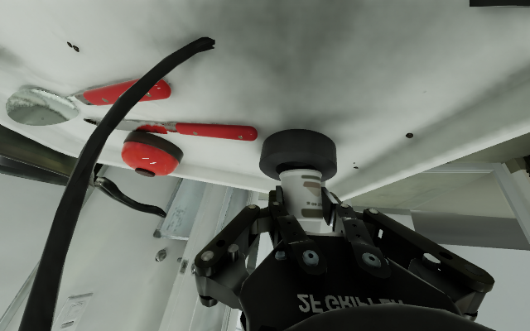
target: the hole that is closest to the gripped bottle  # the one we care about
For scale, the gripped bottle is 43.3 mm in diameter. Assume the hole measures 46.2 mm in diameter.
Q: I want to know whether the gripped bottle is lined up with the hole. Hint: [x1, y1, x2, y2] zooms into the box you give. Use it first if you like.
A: [230, 110, 360, 240]
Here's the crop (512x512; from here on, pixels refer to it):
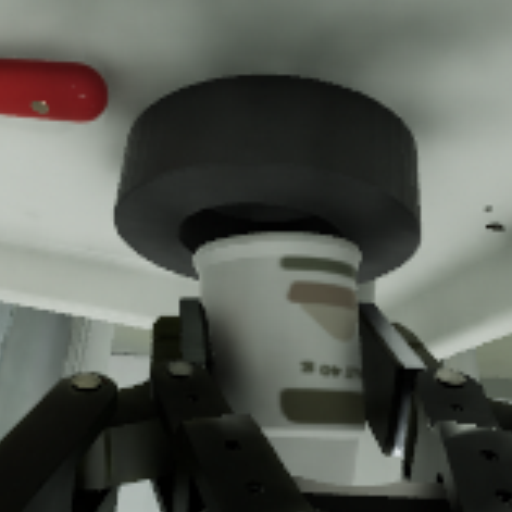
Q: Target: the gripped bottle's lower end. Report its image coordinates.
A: [274, 254]
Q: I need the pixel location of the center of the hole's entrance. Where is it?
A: [258, 241]
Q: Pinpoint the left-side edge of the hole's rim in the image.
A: [177, 235]
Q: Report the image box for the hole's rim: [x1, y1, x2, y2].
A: [178, 203, 344, 272]
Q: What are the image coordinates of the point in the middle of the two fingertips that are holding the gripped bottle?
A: [270, 333]
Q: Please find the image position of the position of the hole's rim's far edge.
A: [257, 271]
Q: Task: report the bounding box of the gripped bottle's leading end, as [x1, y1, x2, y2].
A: [193, 231, 360, 272]
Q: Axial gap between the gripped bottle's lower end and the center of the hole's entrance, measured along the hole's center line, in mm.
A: 6.3 mm
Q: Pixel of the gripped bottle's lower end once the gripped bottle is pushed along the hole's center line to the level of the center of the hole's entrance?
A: [275, 233]
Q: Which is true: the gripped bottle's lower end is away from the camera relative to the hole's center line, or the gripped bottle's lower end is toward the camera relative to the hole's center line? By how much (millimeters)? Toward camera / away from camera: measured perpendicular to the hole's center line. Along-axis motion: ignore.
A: Hard to tell from this view: somewhere between 15.0 mm toward and 5.0 mm toward. I'd look again from closer, or from another side.
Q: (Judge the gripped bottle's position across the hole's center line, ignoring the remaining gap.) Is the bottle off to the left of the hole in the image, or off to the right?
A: It's off to the right.
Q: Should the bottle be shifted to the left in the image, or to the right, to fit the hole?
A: It should be shifted to the left.
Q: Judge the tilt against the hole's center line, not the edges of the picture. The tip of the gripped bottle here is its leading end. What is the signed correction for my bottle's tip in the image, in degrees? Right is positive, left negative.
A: 6°
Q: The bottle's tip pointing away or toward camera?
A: toward
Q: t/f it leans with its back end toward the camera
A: false
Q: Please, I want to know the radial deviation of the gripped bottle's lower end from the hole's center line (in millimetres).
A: 7.7 mm
